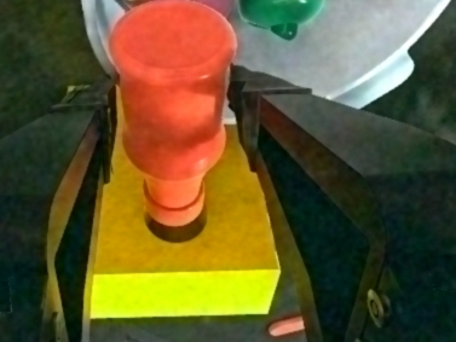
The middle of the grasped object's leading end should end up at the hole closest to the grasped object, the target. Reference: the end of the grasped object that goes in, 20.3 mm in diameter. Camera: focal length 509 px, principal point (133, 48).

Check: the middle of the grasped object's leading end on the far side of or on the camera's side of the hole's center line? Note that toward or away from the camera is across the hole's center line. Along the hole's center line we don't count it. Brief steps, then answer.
Leading end at (173, 200), hole at (175, 212)
Gap along the axis ≈ 10.8 mm
Pushed straight in, it lands at (173, 217)
Its miss has a component of 4.8 px towards the camera
Scale that way ≈ 2.54 px/mm
Offset = 4.8 / 2.54 = 1.9 mm
Answer: Camera's side

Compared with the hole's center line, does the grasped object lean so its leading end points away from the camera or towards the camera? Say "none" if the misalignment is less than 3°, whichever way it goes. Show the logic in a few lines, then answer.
Leading end at (173, 200)
50 mm back along its center line: (172, 101)
If it were straight, that would be at (173, 104)
The difference has a component of 2.9 px away from the camera
At about 2.69 px/mm, that's 2.9 / 2.69 = 1.1 mm
Its rear end leans asin(1.1 / 50) = 1° that way, so its leading end points towards the camera
Answer: none
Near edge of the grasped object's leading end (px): (173, 228)
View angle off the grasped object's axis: 32°
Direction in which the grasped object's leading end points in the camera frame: [0.06, 0.75, 0.66]
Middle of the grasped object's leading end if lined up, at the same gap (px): (175, 196)
